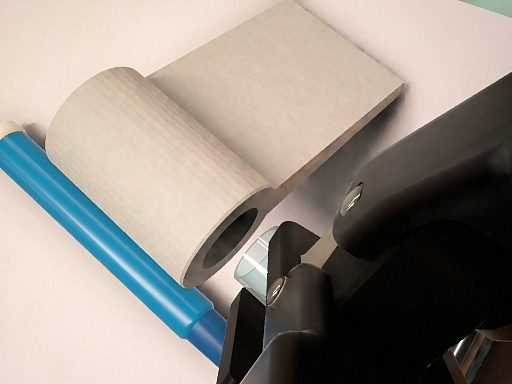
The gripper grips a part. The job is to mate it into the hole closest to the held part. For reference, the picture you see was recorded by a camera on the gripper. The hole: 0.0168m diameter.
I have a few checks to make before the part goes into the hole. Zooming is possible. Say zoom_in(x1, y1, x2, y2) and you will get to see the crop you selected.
zoom_in(180, 170, 310, 300)
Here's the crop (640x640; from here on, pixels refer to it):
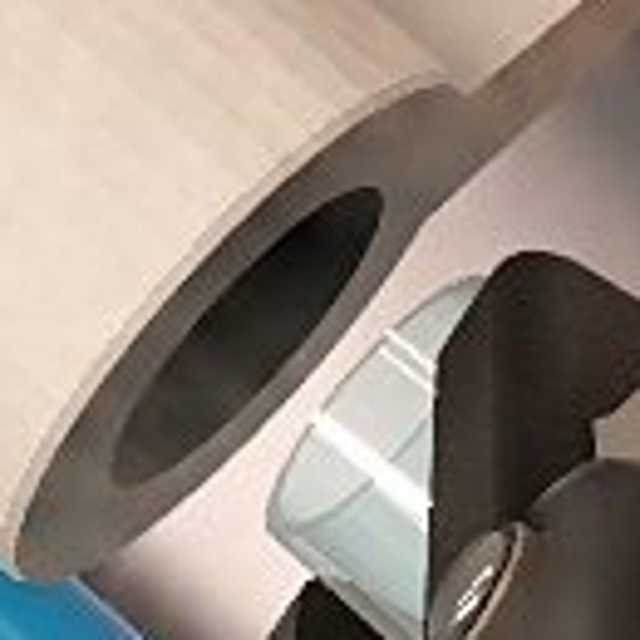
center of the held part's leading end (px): [382, 408]
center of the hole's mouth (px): [249, 338]
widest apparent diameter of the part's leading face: 338 px
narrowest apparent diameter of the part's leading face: 94 px
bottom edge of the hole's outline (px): [117, 486]
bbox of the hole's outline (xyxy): [110, 187, 381, 486]
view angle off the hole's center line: 76°
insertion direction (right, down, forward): [-0.73, -0.63, 0.26]
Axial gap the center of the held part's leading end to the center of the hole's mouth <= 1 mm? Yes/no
no
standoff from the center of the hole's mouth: 4 mm
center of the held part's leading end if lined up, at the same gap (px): [321, 402]
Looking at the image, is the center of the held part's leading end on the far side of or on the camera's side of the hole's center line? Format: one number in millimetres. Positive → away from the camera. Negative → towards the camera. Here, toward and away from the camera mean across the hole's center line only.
11
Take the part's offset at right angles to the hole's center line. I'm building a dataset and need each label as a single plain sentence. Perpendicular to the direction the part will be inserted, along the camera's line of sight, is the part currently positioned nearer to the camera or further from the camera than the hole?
It is positioned further from the camera.
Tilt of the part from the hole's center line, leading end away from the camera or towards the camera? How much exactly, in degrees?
away, 5°
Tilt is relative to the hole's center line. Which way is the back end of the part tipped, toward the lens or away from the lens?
Toward the lens
